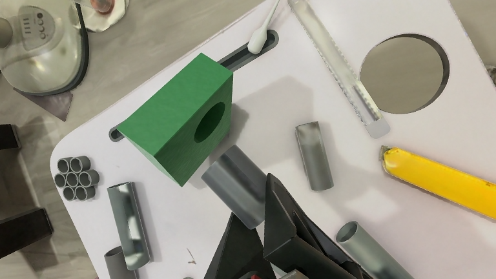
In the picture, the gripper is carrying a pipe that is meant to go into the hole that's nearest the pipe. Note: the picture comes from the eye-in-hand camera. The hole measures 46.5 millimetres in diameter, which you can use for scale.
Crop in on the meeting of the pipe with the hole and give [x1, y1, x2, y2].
[90, 30, 330, 270]
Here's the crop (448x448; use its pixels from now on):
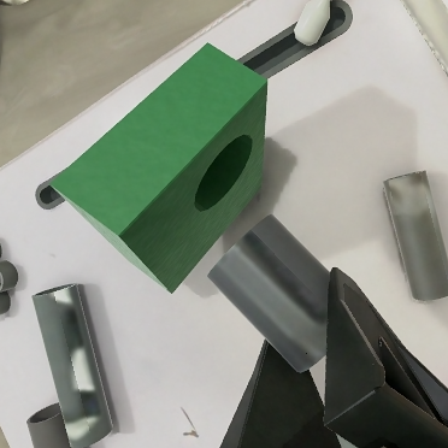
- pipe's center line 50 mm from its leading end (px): (318, 325)
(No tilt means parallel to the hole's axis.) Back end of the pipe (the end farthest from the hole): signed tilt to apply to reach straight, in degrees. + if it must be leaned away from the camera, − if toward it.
-5°
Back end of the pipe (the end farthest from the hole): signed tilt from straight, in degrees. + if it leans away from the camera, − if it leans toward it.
5°
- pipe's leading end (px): (240, 245)
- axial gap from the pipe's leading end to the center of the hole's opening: 0.0320 m
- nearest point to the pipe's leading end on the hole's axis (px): (275, 208)
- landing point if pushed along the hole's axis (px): (186, 206)
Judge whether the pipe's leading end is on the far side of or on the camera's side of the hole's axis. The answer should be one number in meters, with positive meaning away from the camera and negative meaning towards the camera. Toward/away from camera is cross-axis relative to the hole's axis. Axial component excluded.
-0.0171
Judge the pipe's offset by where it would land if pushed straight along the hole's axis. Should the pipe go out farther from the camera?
Yes
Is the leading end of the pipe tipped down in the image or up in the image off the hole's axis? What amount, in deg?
up, 10°
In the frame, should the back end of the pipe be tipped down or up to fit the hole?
up
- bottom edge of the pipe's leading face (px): (208, 277)
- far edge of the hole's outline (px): (234, 183)
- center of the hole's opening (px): (224, 173)
